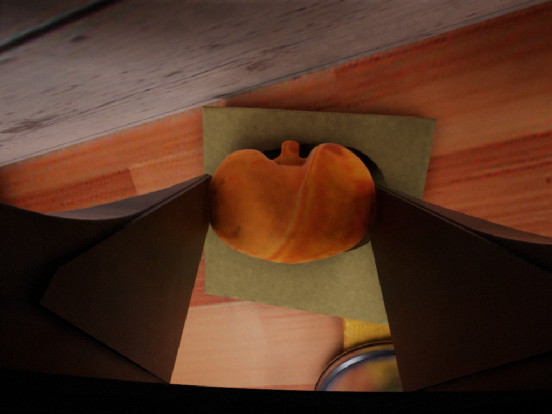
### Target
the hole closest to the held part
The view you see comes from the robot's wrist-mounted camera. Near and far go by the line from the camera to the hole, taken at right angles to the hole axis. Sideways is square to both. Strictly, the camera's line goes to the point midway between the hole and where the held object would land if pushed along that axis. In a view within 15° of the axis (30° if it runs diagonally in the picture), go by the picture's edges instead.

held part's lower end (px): [289, 200]
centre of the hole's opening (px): [307, 202]
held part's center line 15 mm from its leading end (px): [292, 209]
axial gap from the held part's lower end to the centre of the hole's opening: 0.0089 m
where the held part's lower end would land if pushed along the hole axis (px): [293, 195]

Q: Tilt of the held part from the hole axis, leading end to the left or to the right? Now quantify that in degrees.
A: left, 10.3°

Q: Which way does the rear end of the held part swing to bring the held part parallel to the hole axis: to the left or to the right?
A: left

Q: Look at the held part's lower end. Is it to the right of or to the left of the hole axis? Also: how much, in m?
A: left, 0.0067 m

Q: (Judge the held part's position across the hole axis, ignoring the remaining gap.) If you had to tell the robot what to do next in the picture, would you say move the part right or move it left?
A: I'd say move it right.

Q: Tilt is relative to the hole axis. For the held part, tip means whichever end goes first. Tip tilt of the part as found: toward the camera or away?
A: As found, the tip is tilted 9.6° away from the camera.

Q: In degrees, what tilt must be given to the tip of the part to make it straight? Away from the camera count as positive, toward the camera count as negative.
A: -9.6°
